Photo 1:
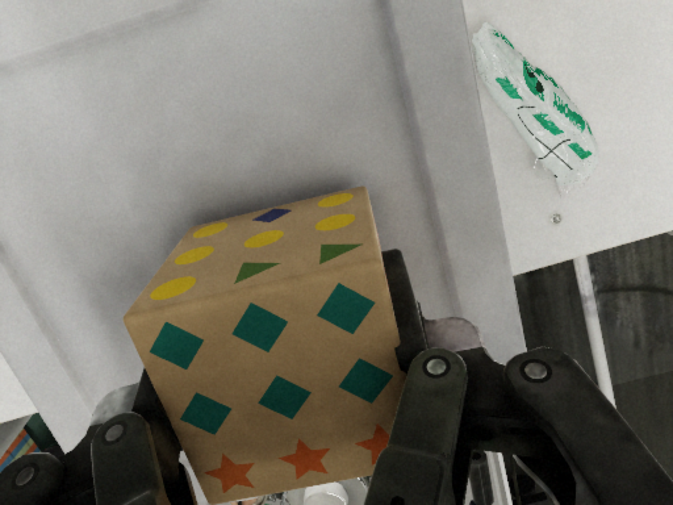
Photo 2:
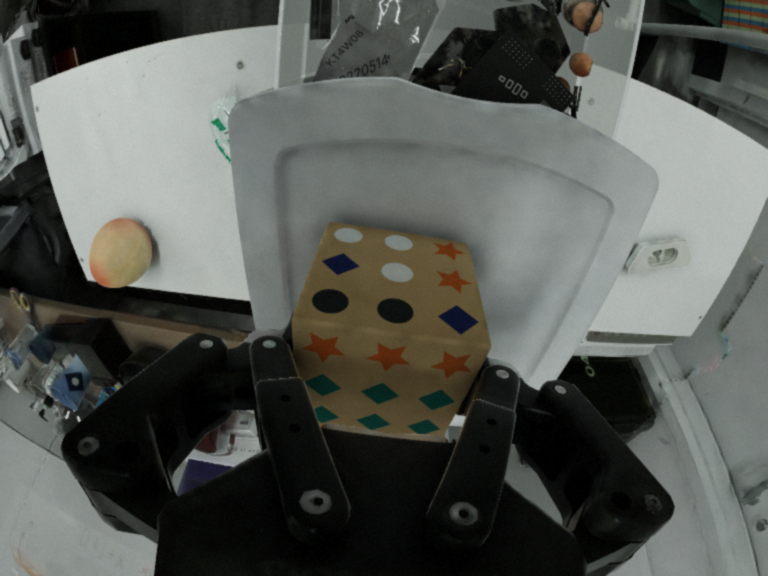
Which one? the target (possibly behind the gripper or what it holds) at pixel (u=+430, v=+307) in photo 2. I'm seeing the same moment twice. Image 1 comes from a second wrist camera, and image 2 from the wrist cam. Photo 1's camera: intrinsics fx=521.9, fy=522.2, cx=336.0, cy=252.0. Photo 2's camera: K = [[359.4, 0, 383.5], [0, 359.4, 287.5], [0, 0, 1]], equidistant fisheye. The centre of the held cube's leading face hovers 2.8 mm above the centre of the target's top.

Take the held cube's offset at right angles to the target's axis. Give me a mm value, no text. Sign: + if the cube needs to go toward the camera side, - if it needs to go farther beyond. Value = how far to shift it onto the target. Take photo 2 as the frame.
-14.9

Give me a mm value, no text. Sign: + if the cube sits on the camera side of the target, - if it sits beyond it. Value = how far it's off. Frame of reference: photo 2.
14.9

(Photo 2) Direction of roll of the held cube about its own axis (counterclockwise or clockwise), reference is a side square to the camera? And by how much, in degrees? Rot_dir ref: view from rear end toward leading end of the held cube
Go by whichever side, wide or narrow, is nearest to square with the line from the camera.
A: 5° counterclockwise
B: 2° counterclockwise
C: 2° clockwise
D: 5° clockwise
D

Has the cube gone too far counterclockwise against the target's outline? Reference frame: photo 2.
No

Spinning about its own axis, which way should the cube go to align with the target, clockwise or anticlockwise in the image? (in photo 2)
It should go anticlockwise.

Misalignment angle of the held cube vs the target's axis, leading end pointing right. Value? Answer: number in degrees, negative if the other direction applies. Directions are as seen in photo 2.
0
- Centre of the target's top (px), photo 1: (229, 266)
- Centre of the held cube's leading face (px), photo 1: (300, 285)
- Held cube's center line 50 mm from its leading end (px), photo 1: (287, 377)
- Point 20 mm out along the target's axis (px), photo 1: (217, 294)
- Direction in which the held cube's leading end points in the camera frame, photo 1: [0.00, -0.39, 0.92]
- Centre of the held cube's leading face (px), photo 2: (388, 286)
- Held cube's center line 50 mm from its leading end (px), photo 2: (381, 375)
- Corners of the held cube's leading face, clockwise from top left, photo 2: (328, 220), (468, 241), (436, 338), (323, 322)
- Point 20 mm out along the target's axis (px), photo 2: (431, 337)
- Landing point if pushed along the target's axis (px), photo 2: (389, 282)
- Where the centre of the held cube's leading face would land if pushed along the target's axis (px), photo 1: (300, 282)
